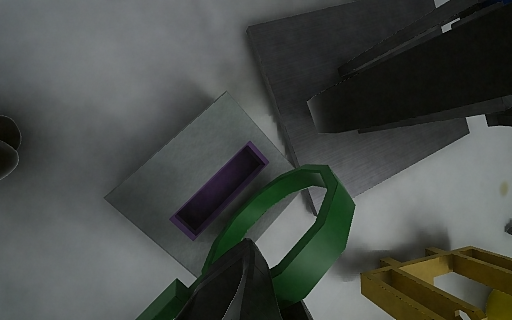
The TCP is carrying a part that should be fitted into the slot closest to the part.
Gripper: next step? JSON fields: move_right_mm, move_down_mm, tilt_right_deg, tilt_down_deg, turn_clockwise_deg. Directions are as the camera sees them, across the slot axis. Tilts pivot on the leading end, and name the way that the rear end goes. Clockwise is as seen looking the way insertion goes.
{"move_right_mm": -16.3, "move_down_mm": -13.8, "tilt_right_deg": 1, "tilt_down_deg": 0, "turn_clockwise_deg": -2}
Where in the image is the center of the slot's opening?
(222, 188)
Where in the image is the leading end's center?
(250, 211)
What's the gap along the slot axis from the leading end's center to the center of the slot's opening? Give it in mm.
Hard to tell from nearly end-on: about 0 to 11 mm. A look from the side would help.
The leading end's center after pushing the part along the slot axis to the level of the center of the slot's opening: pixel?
(248, 209)
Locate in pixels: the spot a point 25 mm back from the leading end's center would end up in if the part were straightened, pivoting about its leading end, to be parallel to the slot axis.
(264, 221)
